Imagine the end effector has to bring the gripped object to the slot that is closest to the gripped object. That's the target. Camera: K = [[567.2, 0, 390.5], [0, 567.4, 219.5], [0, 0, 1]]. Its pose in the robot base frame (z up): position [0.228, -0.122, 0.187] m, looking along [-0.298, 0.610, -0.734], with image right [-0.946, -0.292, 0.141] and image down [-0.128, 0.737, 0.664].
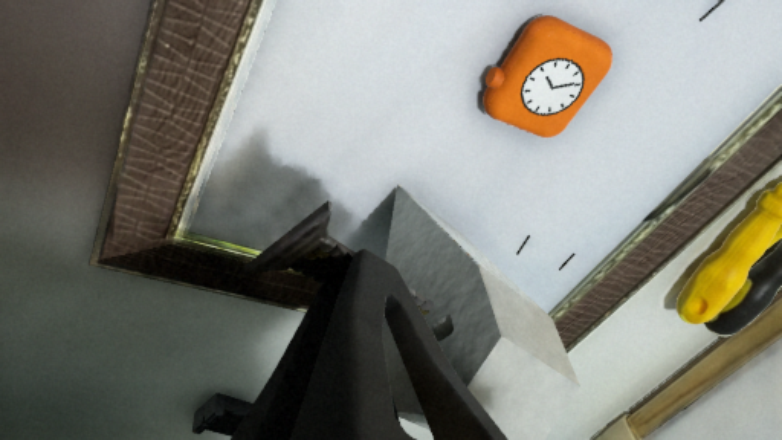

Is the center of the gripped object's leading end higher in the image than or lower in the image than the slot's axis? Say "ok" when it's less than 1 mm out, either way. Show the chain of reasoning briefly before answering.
Leading end at (421, 315), slot at (430, 336)
Gap along the axis ≈ 7.5 mm
Pushed straight in, it lands at (436, 324)
Its miss has a component of 13.6 px toward the top of the picture
Scale that way ≈ 3.17 px/mm
Offset = 13.6 / 3.17 = 4.3 mm
Answer: higher
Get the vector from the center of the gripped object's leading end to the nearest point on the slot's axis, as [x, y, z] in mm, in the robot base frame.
[1.7, 2.9, 2.6]
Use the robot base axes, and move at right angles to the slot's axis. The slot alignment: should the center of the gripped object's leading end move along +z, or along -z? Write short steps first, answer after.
Move toward the bottom of the picture ≈ 4.3 mm, along [0.40, 0.70, 0.59]
Move to the far side ≈ -0.1 mm, along [0.30, 0.51, -0.81]
z: 4.3 × 0.59 + -0.1 × -0.81 = 2.6 mm
Answer: +z
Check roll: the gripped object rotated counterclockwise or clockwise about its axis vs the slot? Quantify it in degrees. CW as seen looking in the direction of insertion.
clockwise, 4°
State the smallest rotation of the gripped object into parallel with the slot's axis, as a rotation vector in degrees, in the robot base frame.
[1, 1, 0]
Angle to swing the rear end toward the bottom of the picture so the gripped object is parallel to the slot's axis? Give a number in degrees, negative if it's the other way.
-1
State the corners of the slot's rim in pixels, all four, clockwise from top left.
(407, 341), (450, 313), (454, 332), (410, 359)
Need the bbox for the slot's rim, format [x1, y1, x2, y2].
[407, 313, 454, 359]
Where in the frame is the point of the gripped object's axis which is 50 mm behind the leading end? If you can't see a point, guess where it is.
(298, 246)
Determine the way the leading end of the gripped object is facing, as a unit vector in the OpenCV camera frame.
[0.67, 0.46, 0.58]
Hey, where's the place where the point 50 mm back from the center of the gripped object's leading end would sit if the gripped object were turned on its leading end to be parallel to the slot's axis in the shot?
(298, 242)
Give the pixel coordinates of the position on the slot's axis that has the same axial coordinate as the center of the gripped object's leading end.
(415, 328)
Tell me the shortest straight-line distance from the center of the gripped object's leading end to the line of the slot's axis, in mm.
4.3 mm
